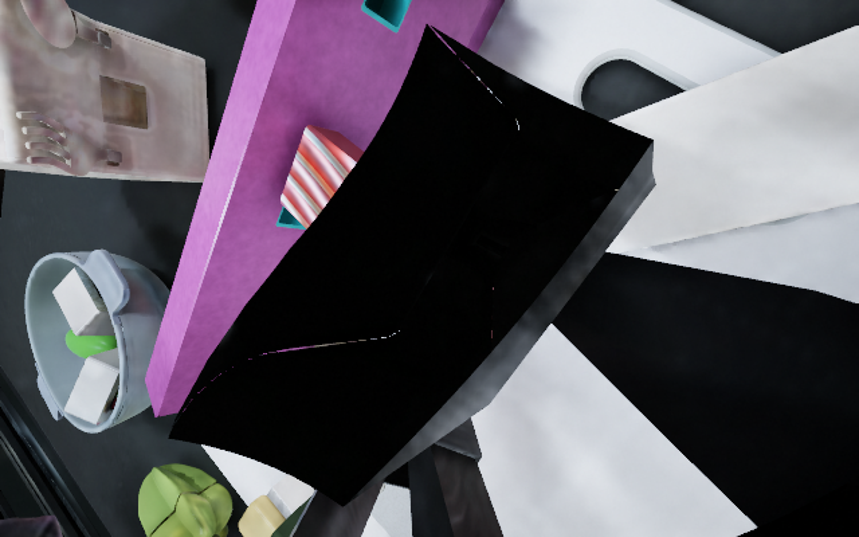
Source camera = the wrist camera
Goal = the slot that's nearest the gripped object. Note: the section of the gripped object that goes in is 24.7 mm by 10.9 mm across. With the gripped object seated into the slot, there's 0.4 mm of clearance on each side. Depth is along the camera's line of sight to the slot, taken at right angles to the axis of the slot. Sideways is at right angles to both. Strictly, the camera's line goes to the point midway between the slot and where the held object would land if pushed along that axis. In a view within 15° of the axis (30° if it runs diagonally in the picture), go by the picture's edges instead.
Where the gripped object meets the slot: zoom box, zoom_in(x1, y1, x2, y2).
zoom_in(150, 10, 400, 260)
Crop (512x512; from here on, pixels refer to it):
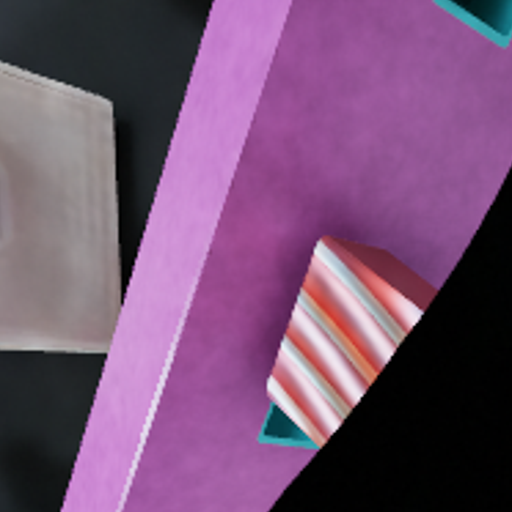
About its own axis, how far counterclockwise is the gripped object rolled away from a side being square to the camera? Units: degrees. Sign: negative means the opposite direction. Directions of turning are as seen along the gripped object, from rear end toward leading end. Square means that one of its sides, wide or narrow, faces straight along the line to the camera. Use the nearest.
+26.9
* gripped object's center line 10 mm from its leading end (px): [364, 356]
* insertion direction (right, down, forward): [-0.59, -0.61, 0.53]
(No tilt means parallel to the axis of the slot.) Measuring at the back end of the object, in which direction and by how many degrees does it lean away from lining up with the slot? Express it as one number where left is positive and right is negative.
-4.9°
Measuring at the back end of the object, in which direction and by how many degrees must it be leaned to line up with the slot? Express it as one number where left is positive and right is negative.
+4.9°
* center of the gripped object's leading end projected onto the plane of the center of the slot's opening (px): [314, 311]
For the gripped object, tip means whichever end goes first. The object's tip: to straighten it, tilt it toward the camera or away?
Away, by 8.2°.
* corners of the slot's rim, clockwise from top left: [322, 283], [391, 303], [330, 444], [262, 435]
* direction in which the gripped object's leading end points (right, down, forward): [-0.69, -0.60, 0.40]
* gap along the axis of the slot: 3 mm
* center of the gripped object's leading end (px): [322, 319]
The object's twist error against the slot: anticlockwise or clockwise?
The twist error is anticlockwise.
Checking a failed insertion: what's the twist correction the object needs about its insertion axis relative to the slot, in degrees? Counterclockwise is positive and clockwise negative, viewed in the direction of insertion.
-2.0°
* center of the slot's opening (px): [326, 369]
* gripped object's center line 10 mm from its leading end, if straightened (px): [354, 354]
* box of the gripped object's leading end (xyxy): [262, 230, 382, 395]
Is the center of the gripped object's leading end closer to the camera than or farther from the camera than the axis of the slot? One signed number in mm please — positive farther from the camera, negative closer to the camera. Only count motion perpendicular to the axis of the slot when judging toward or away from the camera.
-9
